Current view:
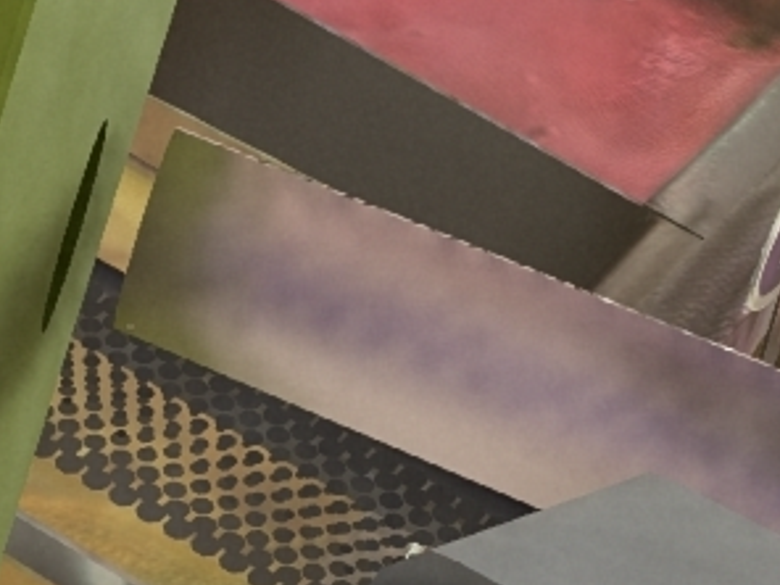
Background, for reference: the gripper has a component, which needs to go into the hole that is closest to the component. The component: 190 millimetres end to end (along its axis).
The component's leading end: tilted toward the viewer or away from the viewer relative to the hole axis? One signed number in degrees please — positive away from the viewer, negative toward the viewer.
4.6

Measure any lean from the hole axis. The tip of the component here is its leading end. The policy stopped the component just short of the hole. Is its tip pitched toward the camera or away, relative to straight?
Its tip is pitched away from the camera.

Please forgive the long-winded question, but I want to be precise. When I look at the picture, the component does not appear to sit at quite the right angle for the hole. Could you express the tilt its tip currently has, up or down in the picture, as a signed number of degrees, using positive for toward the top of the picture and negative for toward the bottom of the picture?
+1.7°

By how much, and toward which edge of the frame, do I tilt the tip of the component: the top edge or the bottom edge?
1.7° toward the bottom edge

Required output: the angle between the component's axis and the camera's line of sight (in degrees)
71.7°

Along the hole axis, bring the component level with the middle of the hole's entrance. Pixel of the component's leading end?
(97, 209)

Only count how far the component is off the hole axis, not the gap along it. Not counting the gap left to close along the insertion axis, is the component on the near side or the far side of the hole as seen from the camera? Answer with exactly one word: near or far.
far

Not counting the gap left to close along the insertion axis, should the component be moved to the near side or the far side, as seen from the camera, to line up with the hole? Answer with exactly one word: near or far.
near

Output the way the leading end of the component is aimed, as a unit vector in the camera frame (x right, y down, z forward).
[-0.91, -0.35, 0.22]

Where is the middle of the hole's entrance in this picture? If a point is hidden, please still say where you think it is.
(74, 227)

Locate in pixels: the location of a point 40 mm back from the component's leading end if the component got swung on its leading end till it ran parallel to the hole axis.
(647, 417)

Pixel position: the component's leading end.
(145, 228)

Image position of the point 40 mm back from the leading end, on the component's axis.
(639, 431)

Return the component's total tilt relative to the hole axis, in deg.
4.9°
